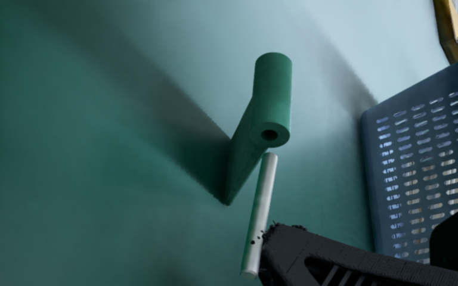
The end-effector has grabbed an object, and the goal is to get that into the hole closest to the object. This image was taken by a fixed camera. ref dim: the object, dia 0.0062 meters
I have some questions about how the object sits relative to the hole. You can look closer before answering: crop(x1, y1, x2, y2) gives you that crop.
crop(210, 100, 340, 230)
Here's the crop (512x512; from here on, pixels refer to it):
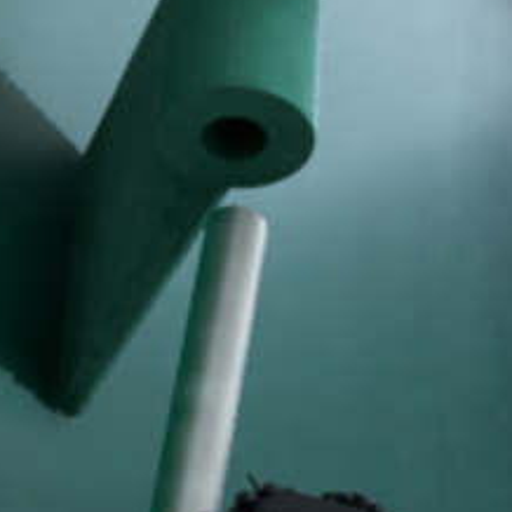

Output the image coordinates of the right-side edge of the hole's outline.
[269, 140]

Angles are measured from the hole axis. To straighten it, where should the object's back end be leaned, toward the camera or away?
It should be leaned away from the camera.

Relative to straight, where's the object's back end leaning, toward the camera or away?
It's leaning toward the camera.

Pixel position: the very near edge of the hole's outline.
[235, 116]

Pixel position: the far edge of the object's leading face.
[236, 242]

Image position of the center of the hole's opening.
[234, 138]

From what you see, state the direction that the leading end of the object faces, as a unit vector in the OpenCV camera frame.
[0.18, -0.72, 0.67]

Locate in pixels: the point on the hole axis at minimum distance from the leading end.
[230, 196]

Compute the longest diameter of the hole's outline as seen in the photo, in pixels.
69 px

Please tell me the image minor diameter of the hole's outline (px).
43 px

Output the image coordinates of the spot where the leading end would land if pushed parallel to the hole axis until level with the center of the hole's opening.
[241, 164]

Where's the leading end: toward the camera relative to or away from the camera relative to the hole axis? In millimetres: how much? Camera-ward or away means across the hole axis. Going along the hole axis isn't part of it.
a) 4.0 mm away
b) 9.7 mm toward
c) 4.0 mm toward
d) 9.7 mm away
a

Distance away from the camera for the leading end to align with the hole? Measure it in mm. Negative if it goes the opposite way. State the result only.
-4.0

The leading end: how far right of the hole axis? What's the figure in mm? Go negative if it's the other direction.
0.8

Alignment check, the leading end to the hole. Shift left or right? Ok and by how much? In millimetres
Left, 0.8 mm

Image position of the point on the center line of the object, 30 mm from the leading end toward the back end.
[194, 461]
